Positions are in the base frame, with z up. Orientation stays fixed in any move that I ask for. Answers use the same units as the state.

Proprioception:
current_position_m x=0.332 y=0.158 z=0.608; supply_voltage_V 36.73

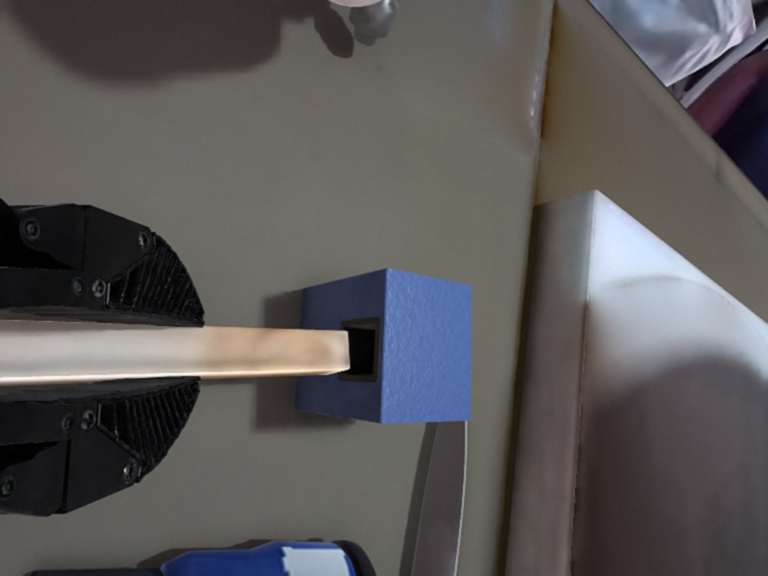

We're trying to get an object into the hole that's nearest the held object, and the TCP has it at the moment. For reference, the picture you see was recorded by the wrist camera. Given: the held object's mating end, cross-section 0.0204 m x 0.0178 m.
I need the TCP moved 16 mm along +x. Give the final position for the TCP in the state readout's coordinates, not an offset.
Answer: x=0.348 y=0.158 z=0.608
